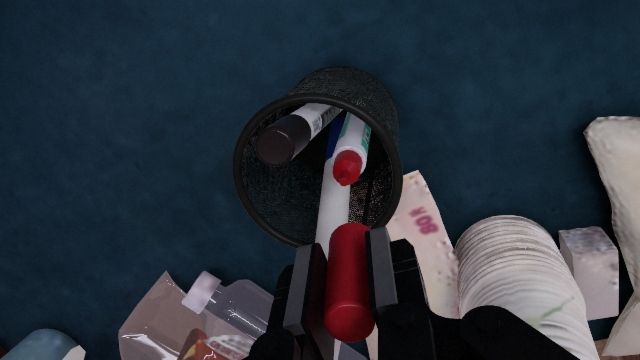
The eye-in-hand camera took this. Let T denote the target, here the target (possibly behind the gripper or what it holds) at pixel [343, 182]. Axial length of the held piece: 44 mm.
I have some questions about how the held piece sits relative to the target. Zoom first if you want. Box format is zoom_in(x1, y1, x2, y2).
zoom_in(260, 150, 420, 310)
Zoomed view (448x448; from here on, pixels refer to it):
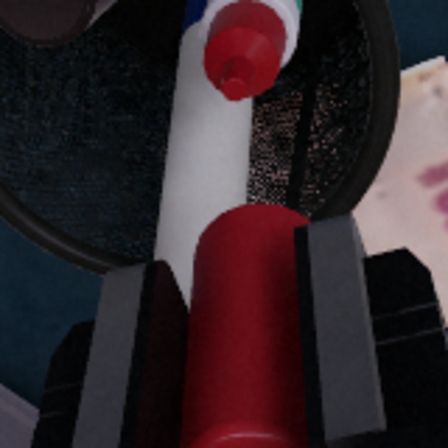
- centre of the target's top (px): (234,90)
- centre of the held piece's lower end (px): (261,262)
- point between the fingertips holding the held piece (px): (252,341)
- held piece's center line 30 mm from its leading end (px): (254,404)
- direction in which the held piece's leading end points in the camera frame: [0.09, -0.39, 0.92]
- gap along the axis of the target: 34.6 mm
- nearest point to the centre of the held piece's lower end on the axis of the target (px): (198,201)
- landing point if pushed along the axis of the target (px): (287,143)
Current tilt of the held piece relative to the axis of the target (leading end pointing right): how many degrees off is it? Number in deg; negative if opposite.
-4
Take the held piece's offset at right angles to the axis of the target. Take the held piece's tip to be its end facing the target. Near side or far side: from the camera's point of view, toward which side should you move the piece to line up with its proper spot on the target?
Near side
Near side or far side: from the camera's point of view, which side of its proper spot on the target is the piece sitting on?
Far side
